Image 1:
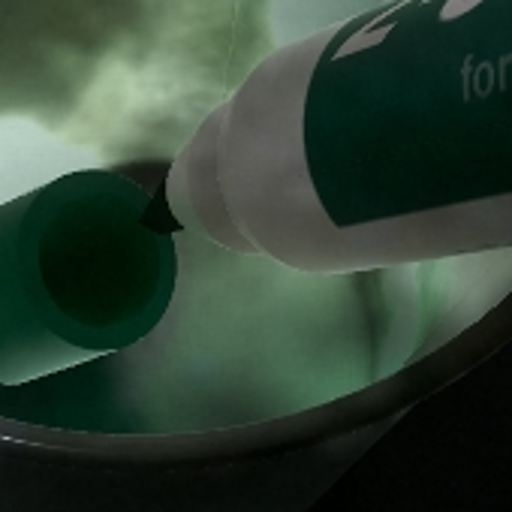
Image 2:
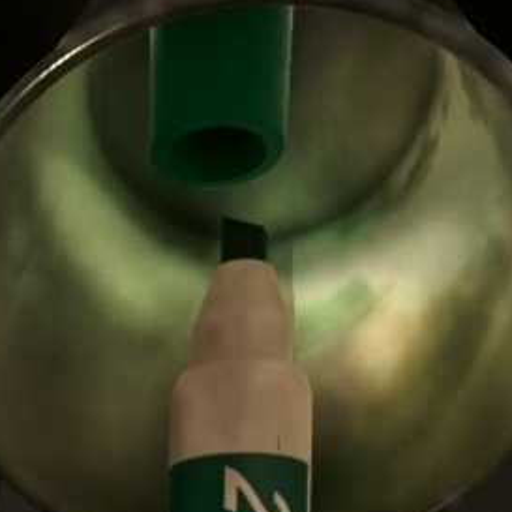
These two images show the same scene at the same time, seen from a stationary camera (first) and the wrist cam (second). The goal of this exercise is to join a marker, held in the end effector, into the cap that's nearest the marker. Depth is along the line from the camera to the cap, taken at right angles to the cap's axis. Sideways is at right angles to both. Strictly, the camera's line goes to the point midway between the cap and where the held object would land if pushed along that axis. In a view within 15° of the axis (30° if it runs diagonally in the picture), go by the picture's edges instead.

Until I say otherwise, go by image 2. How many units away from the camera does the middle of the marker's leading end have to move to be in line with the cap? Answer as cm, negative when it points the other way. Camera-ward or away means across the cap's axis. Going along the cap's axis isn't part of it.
0.1
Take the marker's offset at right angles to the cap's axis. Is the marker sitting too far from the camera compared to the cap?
No
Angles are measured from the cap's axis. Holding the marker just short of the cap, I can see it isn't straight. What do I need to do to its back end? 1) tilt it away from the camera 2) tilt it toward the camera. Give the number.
2
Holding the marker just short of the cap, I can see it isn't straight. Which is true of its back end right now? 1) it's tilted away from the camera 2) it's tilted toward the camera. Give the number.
1
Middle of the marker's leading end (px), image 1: (156, 208)
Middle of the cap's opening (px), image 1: (100, 259)
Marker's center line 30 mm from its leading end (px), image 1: (393, 145)
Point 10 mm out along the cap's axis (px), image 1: (155, 240)
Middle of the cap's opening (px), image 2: (216, 154)
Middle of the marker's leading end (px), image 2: (240, 217)
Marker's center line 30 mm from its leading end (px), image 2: (233, 464)
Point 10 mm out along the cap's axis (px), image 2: (215, 233)
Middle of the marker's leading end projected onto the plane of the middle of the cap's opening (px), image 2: (240, 148)
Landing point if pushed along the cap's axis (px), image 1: (108, 227)
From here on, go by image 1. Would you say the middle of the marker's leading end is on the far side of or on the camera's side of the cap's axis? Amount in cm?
Far side, 0.2 cm
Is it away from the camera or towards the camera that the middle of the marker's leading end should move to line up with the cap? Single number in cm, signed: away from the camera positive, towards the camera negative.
-0.2
